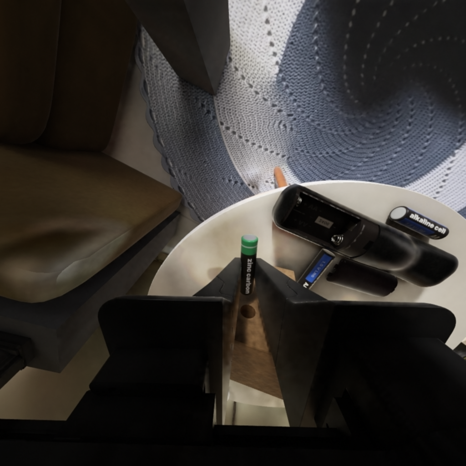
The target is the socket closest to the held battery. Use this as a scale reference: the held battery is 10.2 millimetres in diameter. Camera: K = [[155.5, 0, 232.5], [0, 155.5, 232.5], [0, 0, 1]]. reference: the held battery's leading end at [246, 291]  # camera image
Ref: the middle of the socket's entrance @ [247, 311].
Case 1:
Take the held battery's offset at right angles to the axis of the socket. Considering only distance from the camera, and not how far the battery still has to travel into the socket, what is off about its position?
It is too far from the camera
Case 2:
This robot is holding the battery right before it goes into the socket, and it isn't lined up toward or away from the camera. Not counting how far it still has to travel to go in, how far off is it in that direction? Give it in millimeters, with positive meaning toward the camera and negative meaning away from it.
-7.1 mm
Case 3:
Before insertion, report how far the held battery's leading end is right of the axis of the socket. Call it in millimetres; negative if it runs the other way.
-4.4
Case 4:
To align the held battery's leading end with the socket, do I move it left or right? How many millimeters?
Right, 4.4 mm
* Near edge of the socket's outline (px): [246, 318]
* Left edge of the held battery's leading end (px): [239, 290]
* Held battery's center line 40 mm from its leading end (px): [249, 243]
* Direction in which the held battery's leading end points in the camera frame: [-0.02, 0.91, 0.42]
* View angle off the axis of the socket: 40°
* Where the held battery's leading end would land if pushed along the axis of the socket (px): [243, 301]
